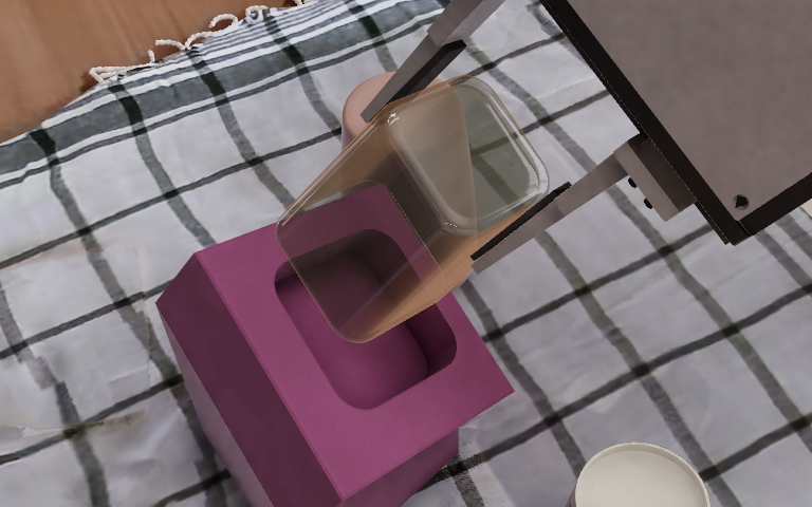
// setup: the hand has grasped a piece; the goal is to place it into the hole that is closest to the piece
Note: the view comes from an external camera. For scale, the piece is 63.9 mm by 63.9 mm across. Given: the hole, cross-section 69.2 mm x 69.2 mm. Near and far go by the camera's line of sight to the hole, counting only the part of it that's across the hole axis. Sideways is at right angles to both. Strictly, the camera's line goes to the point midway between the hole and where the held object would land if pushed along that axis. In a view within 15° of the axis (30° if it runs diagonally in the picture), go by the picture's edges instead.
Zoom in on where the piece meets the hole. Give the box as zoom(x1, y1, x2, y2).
zoom(40, 7, 540, 507)
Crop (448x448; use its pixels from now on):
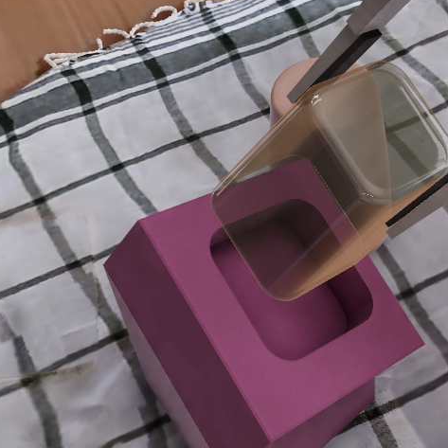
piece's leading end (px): (289,224)
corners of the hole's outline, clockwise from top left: (198,236), (307,191), (383,311), (279,370)
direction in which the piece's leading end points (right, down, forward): [-0.44, 0.41, 0.80]
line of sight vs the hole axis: 39.4°
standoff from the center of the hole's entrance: 4 mm
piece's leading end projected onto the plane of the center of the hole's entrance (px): (285,227)
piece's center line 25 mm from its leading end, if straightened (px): (315,198)
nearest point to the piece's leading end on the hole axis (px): (298,271)
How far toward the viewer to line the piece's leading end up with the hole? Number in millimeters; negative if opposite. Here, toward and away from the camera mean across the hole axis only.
16
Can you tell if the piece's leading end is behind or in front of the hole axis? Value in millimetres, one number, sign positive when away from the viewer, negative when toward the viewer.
16
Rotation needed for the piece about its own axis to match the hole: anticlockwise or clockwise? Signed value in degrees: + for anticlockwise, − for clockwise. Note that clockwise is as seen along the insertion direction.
-1.7
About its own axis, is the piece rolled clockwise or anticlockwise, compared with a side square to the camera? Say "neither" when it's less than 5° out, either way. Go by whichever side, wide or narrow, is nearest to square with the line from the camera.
clockwise
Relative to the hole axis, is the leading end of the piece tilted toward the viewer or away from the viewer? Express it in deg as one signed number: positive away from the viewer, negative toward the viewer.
6.0
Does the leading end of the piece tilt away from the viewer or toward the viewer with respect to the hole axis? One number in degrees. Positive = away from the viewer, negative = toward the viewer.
6.0
